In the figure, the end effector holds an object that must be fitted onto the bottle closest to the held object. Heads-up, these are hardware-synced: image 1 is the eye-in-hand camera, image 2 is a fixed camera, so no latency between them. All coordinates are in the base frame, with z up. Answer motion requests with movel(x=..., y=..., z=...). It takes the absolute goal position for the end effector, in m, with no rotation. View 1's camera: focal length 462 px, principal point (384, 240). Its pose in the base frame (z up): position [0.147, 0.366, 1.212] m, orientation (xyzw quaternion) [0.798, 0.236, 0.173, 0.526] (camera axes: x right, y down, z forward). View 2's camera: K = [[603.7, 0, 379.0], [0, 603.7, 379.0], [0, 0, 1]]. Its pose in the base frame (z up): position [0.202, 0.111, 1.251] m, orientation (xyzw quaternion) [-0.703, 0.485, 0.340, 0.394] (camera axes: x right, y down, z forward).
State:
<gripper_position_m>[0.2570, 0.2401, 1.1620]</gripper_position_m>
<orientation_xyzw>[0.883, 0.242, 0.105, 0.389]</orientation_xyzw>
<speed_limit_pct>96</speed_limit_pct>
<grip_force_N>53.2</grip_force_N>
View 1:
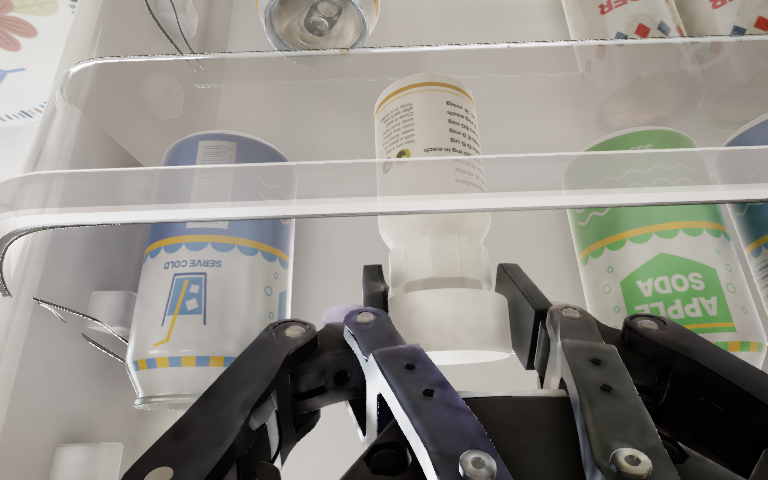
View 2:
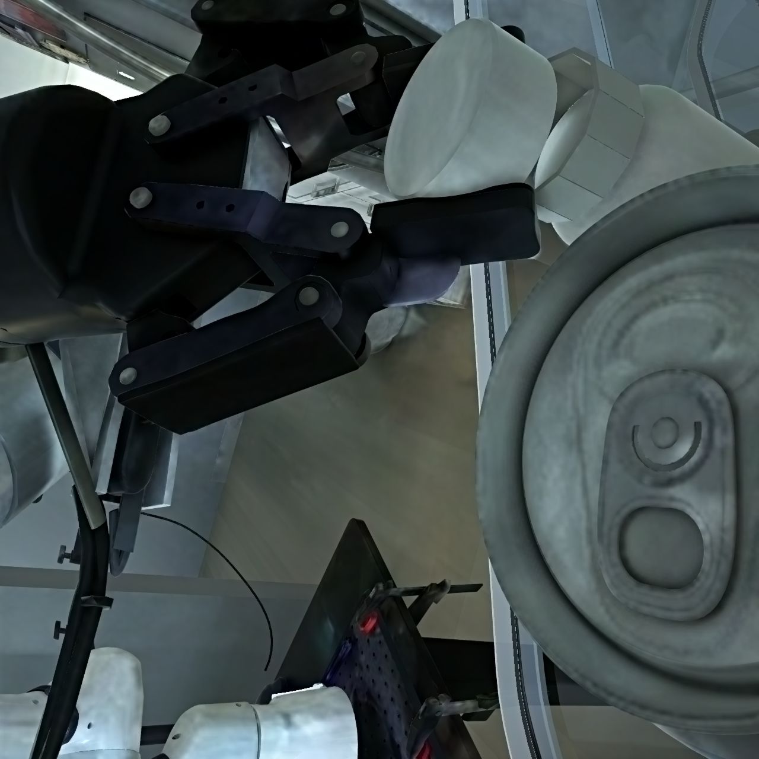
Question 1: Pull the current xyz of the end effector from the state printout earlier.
[0.2570, 0.2401, 1.1620]

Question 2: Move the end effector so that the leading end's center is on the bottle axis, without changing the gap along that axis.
movel(x=0.2629, y=0.2329, z=1.1620)
